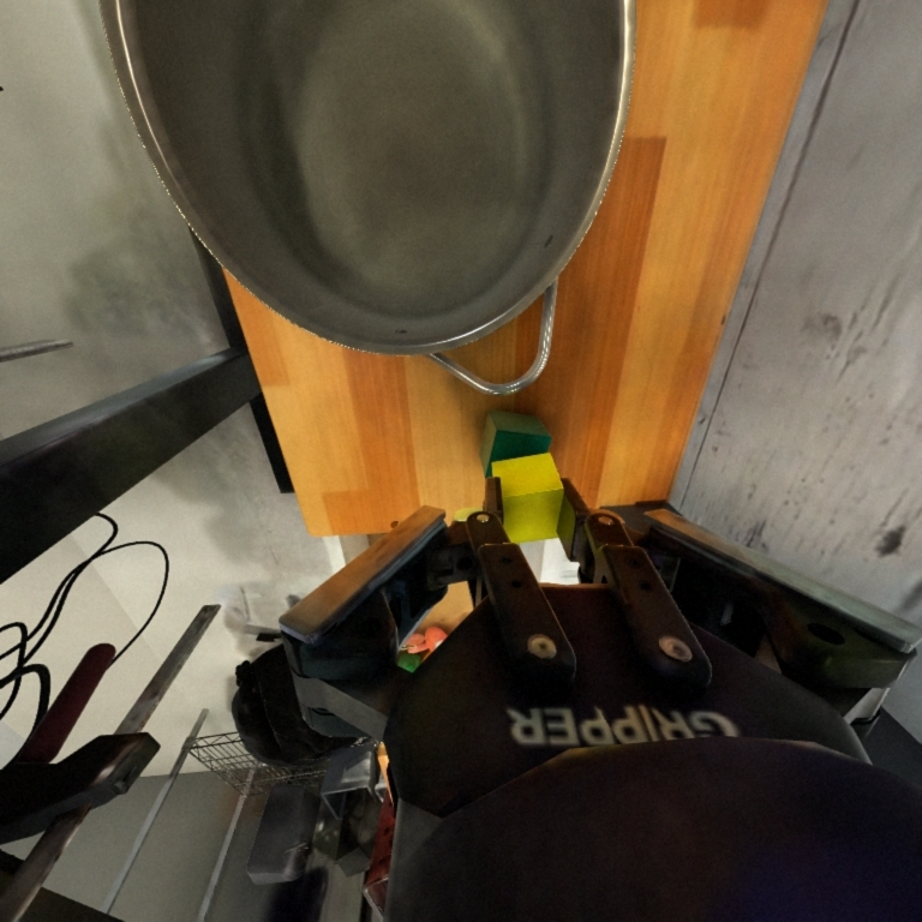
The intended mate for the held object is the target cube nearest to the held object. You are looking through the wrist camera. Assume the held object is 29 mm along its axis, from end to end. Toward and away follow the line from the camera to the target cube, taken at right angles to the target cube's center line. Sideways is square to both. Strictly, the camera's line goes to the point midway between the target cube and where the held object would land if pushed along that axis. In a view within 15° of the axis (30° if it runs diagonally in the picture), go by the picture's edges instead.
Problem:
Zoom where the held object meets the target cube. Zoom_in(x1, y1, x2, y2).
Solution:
zoom_in(450, 400, 610, 560)
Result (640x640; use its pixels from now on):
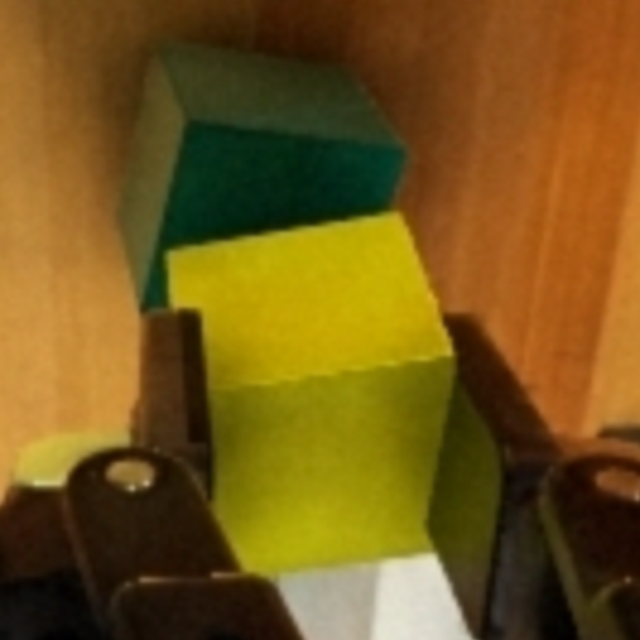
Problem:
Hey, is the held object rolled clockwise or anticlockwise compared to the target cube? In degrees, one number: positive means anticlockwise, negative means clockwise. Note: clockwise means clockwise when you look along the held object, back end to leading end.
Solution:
22
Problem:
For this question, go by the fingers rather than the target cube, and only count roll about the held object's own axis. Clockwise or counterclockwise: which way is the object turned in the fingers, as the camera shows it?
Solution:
counterclockwise
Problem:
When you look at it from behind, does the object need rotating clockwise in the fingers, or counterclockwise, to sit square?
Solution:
clockwise
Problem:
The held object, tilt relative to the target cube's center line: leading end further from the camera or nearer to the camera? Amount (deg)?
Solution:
1 deg nearer
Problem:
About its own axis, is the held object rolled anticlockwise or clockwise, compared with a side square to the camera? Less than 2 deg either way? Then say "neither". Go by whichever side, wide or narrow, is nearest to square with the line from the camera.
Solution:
Clockwise
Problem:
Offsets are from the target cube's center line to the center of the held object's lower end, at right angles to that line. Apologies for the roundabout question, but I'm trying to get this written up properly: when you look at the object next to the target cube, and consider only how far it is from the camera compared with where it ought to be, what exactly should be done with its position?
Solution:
Move it closer to the camera
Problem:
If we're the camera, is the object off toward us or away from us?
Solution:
away from us
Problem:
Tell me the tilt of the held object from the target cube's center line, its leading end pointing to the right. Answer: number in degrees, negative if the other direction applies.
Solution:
6
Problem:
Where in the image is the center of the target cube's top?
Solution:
(271, 237)
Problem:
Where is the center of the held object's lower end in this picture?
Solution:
(294, 322)
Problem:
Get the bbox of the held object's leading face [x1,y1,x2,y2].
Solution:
[164, 209, 416, 424]
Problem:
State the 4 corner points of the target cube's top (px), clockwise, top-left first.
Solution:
(186, 119), (412, 150), (348, 344), (137, 320)
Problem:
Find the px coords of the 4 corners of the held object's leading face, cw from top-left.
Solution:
(164, 248), (400, 209), (416, 392), (198, 424)
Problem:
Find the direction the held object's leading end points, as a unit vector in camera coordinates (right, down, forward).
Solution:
[0.02, -0.54, 0.84]
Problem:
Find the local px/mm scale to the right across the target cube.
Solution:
7.8
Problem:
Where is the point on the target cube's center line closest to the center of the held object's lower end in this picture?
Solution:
(284, 266)
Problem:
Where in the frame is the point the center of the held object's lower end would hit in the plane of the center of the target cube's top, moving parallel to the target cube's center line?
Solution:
(281, 292)
